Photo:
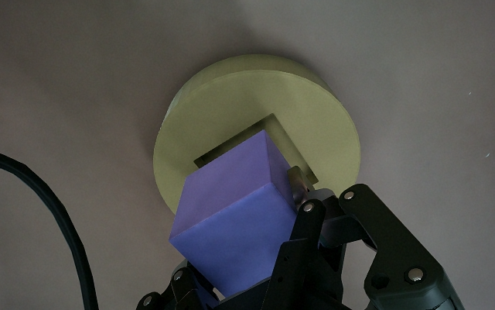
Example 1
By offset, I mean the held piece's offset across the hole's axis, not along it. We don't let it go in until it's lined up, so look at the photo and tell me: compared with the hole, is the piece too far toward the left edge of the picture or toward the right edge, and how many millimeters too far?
Toward the left edge, 6.0 mm
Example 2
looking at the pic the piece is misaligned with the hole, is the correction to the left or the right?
to the right
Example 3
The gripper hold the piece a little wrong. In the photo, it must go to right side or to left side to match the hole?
Right side
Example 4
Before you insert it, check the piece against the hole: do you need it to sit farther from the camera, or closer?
Farther
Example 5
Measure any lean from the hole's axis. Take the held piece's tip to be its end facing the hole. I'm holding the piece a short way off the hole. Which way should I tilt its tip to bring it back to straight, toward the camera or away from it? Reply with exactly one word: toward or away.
toward
